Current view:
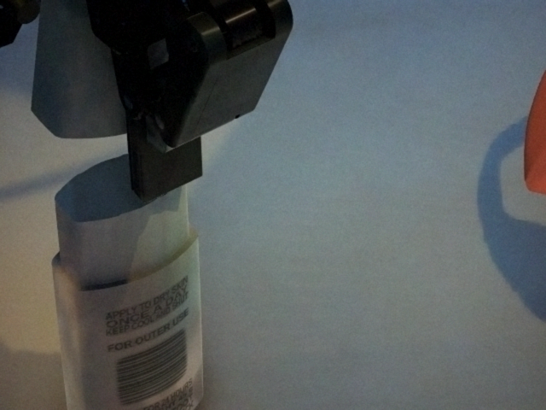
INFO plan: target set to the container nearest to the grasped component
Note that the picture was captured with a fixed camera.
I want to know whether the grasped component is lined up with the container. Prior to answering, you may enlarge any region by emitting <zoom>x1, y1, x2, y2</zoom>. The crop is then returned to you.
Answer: <zoom>20, 10, 250, 240</zoom>
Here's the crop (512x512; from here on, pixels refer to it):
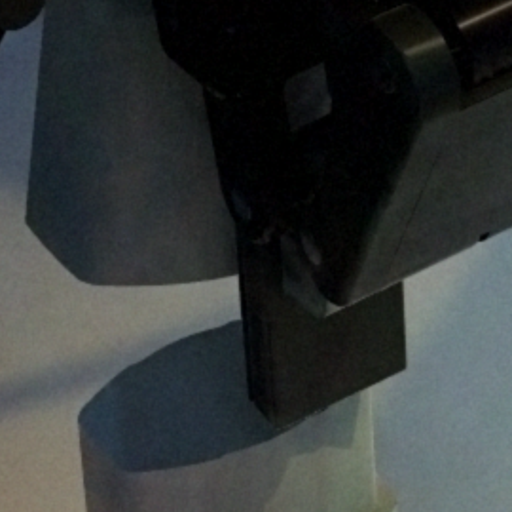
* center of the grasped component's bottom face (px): [197, 210]
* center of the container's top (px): [225, 389]
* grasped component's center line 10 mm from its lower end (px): [204, 148]
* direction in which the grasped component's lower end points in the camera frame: [-0.14, 0.78, 0.61]
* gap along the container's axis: 27.7 mm
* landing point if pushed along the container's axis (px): [208, 368]
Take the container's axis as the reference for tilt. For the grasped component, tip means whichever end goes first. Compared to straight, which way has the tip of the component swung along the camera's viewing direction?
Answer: Toward the camera
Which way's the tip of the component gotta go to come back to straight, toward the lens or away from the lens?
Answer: Away
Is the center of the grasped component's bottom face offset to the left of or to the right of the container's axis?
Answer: left
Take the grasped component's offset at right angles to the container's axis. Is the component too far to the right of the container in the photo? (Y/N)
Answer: N
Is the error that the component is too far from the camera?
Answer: Yes
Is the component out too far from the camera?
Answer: Yes
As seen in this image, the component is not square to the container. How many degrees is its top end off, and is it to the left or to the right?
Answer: 8 degrees, to the right
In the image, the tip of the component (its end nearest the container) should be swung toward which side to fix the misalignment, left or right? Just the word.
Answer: right
